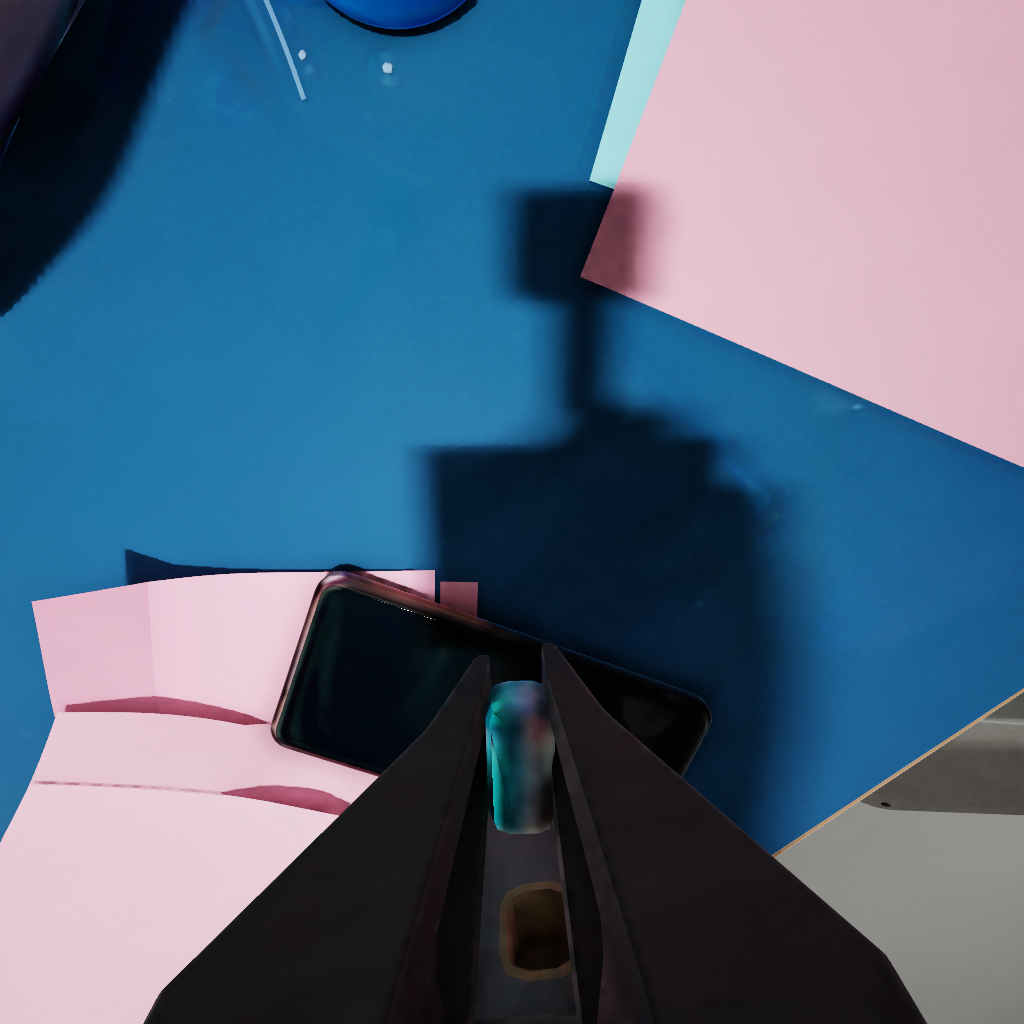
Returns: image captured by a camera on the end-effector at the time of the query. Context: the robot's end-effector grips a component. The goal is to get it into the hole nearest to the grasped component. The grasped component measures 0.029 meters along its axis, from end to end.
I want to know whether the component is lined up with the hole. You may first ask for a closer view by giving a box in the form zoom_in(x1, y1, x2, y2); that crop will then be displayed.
zoom_in(240, 514, 750, 1024)
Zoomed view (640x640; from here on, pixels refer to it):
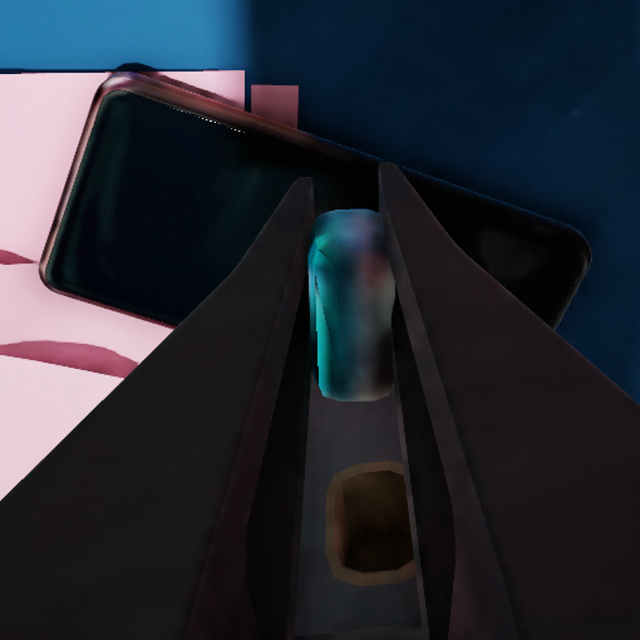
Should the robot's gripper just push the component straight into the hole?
Not yet. Swing the component's tail end 6° left and 7° toward the camera, pivoting on its leading end. Then guide it straight in.
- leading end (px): [355, 377]
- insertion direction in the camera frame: [0.13, 0.97, 0.21]
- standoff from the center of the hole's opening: 32 mm
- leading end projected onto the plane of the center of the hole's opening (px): [375, 518]
